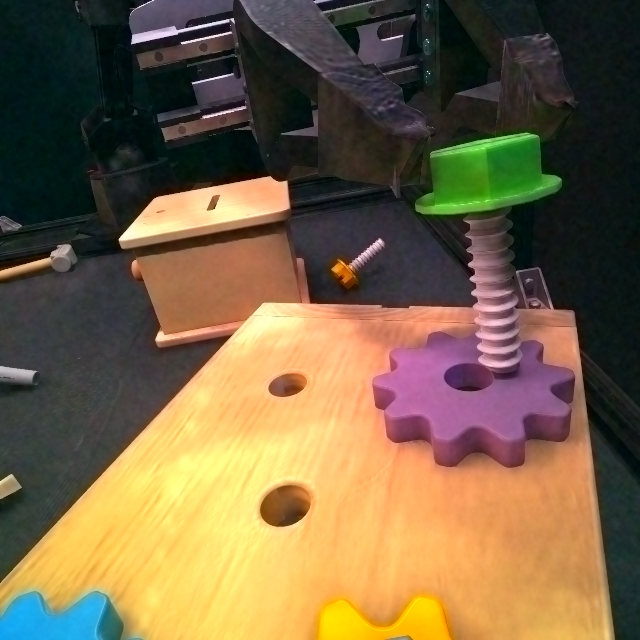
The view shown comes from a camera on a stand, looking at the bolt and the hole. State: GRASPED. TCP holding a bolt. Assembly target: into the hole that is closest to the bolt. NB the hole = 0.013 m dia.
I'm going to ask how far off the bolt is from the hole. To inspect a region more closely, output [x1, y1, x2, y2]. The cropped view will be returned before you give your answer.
[380, 240, 620, 480]
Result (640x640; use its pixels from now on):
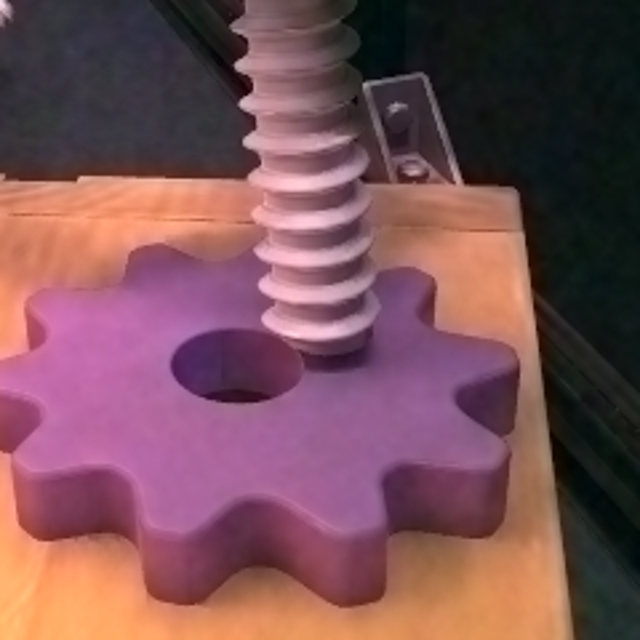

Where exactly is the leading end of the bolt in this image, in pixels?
(317, 333)

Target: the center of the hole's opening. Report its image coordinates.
(236, 363)

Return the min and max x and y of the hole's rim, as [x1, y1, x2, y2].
[171, 327, 303, 402]

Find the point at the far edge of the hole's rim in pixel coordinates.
(237, 327)

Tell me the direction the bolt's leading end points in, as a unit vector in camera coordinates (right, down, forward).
[0.20, 0.92, 0.34]

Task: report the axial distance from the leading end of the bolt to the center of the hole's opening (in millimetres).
1.4 mm

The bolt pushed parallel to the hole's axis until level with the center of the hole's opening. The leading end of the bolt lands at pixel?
(317, 343)

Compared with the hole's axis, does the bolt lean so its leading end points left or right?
Right

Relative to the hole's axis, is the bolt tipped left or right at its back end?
Left

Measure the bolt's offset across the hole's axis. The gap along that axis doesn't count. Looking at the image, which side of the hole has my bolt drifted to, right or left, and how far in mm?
Right, 8.1 mm

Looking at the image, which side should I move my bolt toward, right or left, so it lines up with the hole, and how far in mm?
Left, 8.1 mm

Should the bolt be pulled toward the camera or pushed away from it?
pulled

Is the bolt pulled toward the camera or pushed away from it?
pushed

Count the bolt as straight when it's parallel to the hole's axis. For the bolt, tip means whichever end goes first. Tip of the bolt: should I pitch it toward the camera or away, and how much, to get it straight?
Away, 7°

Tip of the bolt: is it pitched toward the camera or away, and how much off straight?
Toward, 7°

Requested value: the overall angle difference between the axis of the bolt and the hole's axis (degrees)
8°
